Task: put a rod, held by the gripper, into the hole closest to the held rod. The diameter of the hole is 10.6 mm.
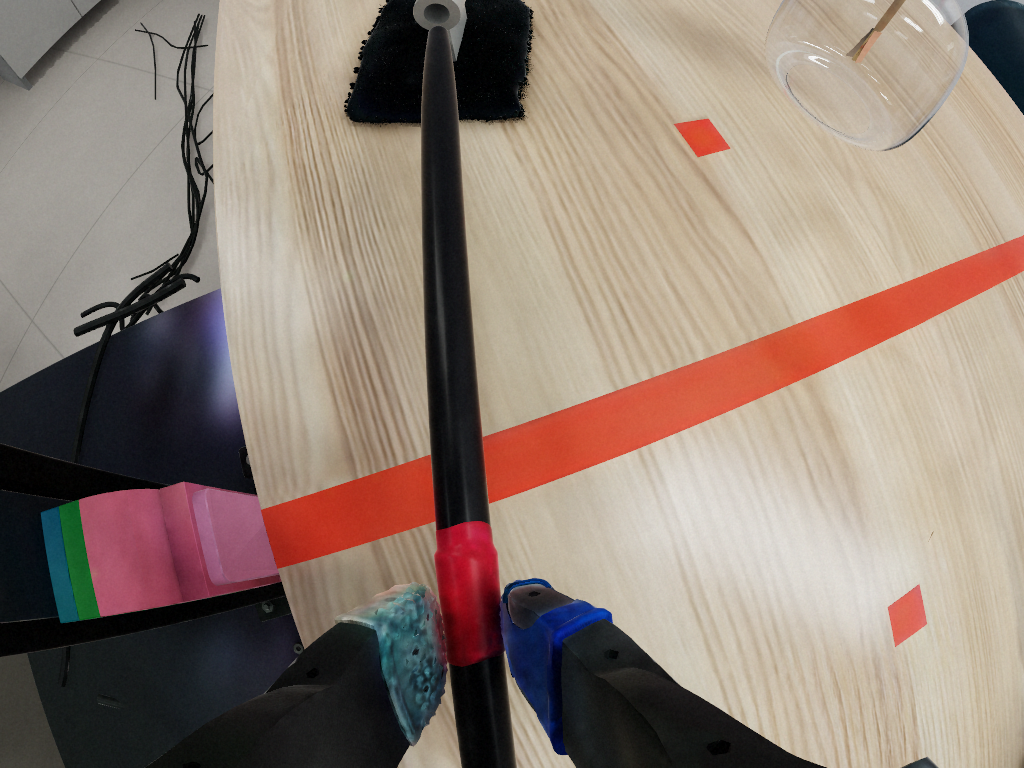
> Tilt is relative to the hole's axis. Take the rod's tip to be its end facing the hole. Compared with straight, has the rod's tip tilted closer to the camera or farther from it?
Farther from the camera.
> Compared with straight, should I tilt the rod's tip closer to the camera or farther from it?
Closer to the camera.
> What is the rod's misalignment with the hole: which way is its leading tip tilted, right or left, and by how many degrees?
Left, 9 degrees
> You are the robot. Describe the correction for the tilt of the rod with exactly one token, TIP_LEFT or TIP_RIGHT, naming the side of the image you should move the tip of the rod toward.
TIP_RIGHT
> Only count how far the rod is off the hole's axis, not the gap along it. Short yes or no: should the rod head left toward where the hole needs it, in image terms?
Yes
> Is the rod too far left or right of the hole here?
right
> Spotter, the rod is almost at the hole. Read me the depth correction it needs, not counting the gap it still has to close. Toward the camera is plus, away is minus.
-3.2 mm
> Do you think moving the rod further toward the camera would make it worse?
Yes
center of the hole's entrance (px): (436, 13)
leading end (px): (438, 30)
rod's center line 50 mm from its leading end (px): (439, 111)
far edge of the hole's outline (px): (433, 23)
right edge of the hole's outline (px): (449, 17)
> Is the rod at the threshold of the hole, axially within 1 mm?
no
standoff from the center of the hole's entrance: 15.8 mm
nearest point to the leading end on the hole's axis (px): (429, 35)
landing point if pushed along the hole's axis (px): (444, 9)
